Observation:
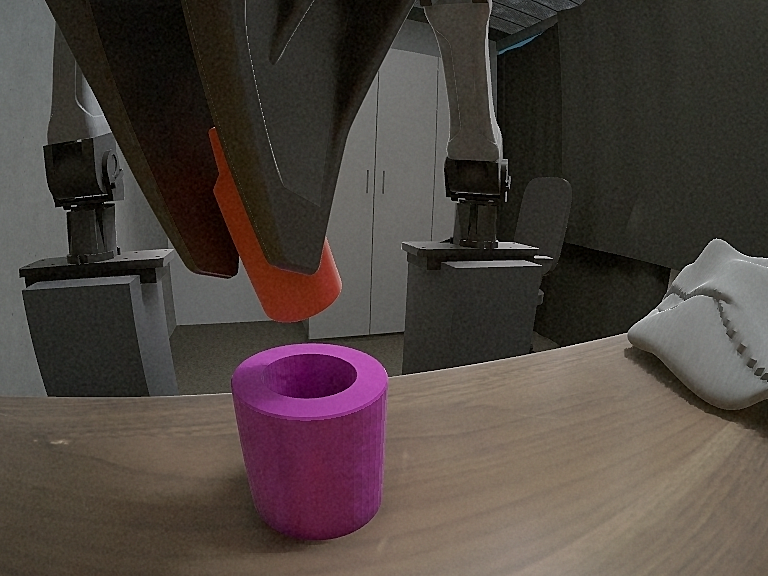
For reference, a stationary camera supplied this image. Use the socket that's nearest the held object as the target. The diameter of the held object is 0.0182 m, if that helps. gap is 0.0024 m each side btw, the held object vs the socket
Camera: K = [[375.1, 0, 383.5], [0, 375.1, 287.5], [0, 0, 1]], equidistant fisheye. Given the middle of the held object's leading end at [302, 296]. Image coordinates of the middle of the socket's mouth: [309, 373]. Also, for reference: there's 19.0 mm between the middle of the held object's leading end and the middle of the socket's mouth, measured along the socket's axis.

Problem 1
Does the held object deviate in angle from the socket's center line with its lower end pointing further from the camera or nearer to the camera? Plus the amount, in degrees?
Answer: Further, 16°
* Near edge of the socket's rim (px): [310, 398]
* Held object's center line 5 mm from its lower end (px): [295, 278]
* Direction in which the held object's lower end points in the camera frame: [0.21, 0.81, 0.55]
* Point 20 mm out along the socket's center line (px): [306, 292]
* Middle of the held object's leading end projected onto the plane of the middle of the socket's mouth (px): [305, 373]
